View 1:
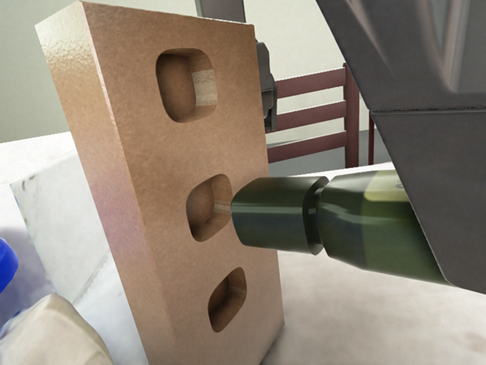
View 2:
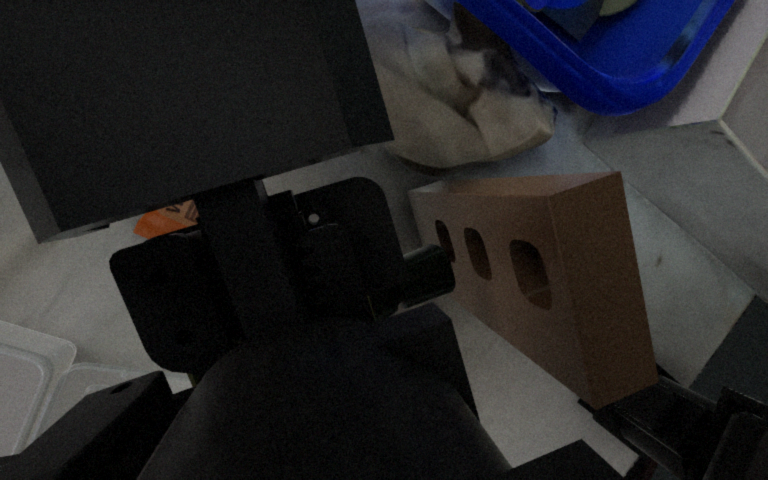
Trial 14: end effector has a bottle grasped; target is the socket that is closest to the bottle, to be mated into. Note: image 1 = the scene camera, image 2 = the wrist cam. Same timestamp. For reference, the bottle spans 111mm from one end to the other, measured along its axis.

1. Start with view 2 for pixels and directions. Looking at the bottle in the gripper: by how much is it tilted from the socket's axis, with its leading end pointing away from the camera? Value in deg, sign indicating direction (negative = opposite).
7
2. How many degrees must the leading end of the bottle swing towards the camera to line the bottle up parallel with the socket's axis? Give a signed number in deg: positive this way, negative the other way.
7
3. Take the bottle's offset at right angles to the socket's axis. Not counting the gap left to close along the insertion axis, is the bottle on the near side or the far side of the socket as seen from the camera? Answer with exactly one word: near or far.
near
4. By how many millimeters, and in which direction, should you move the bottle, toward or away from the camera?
1.7 mm away from the camera
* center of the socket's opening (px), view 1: (212, 206)
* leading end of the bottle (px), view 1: (250, 210)
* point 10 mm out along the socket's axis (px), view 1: (233, 211)
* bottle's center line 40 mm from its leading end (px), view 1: (378, 217)
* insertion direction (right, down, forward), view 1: [-0.81, -0.10, 0.57]
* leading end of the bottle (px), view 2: (443, 266)
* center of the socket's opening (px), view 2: (477, 253)
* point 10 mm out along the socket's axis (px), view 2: (457, 260)
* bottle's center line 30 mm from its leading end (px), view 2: (384, 289)
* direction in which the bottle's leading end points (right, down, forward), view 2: [0.91, -0.31, 0.26]
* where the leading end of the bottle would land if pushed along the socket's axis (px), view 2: (478, 254)
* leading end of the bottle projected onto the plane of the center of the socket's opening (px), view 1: (211, 202)
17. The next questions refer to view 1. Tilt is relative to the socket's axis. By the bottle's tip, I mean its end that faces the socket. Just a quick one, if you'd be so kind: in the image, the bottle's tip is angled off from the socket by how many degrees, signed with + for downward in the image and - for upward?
+5°
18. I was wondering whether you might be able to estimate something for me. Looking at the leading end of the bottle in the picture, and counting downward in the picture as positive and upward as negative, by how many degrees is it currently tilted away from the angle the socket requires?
+5°
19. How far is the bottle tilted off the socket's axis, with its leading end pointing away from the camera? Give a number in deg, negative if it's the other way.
5
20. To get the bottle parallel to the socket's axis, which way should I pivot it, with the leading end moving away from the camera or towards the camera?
towards
